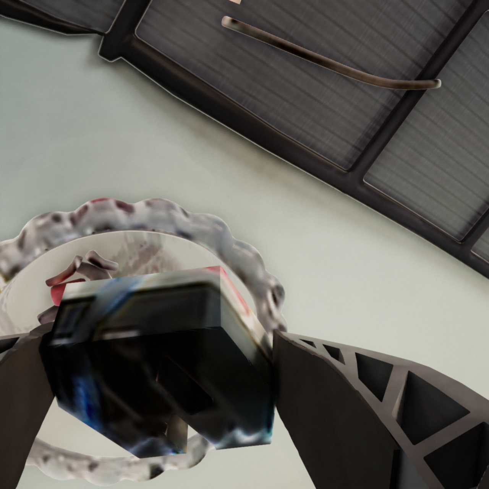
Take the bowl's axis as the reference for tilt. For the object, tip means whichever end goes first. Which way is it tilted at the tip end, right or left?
right
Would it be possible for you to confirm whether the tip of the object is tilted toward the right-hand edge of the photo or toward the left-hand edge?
It is tilted toward the right-hand edge.
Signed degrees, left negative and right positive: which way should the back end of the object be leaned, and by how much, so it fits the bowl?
+9°
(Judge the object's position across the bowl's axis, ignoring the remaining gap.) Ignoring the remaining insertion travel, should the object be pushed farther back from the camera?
Yes.
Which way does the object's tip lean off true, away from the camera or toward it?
Toward
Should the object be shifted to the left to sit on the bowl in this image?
Yes
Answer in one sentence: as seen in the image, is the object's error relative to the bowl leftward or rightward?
Its error is rightward.
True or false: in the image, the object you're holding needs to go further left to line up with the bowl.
True
